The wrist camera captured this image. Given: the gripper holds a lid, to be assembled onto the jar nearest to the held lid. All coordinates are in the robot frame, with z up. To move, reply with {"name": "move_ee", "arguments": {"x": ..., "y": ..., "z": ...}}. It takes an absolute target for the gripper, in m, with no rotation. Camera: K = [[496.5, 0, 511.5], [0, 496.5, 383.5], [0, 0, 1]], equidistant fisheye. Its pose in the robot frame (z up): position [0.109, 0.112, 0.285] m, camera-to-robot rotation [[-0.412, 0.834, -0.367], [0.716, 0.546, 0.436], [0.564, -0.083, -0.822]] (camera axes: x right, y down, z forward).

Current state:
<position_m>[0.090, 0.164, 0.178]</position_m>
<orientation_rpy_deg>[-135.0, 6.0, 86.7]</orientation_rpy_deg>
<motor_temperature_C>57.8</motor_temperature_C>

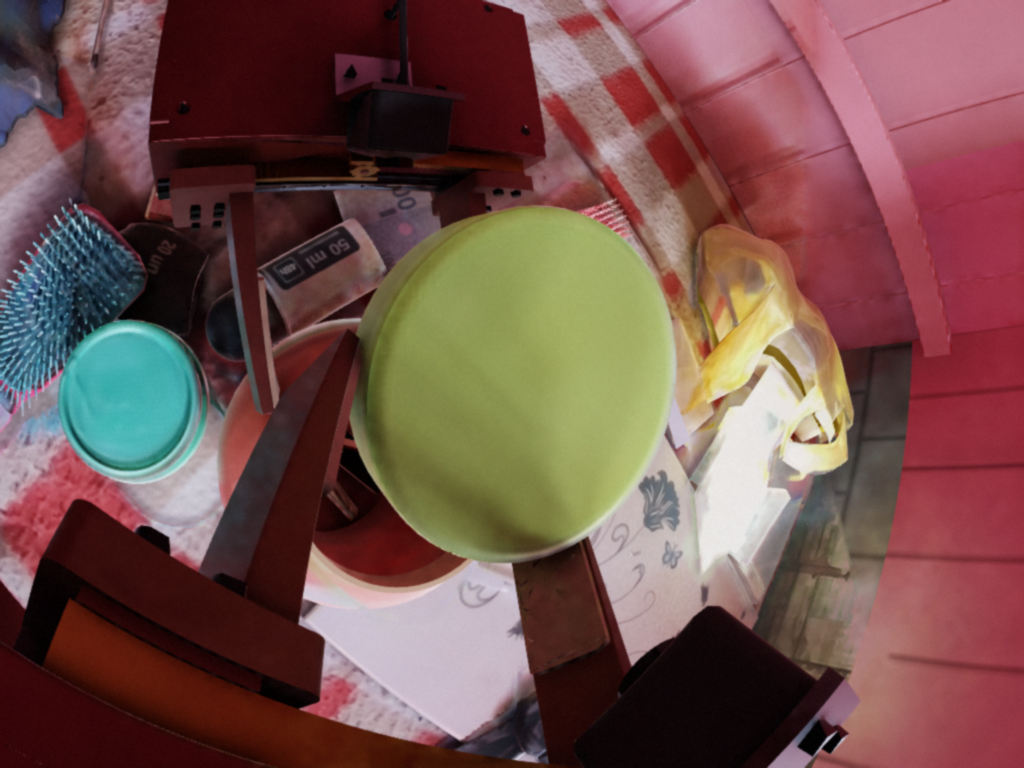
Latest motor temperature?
57.8 C

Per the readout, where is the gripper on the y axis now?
0.164 m

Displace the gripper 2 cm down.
{"name": "move_ee", "arguments": {"x": 0.090, "y": 0.164, "z": 0.158}}
